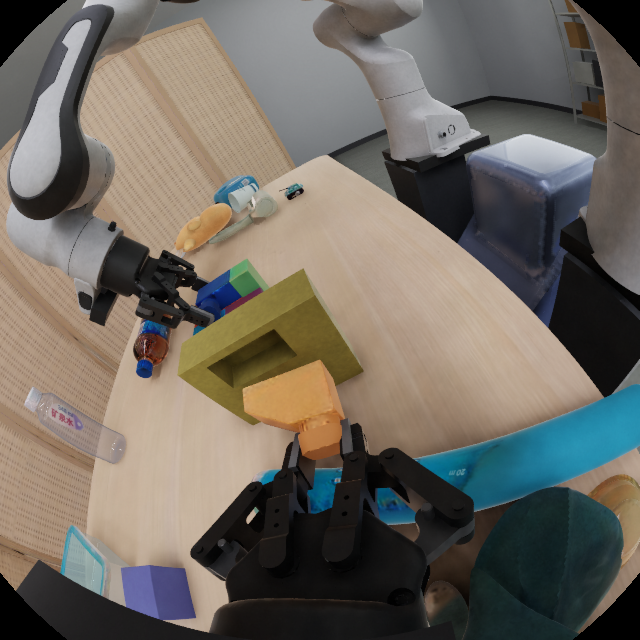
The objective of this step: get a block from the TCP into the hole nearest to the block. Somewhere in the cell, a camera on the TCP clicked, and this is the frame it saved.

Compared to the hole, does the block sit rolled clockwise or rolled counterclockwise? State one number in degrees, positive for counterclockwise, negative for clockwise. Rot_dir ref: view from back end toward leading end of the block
-5.6
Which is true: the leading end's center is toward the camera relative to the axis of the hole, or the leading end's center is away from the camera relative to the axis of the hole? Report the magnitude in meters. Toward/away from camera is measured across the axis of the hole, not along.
0.001 m away
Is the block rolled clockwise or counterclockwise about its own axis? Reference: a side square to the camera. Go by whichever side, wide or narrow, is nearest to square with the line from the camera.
counterclockwise
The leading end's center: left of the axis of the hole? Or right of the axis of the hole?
right
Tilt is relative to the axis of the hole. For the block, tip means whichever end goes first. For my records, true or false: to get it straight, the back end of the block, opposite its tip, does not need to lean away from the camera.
True
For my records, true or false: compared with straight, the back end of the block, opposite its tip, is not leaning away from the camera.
False
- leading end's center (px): x=288, y=383
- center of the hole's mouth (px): x=251, y=361
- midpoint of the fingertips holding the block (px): x=326, y=442
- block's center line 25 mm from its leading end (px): x=294, y=414
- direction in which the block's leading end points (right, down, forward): [-0.23, -0.72, 0.65]
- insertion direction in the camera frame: [-0.25, -0.62, 0.75]
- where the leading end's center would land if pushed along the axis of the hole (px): x=282, y=357
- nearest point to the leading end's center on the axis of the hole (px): x=254, y=388
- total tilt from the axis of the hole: 8.0°
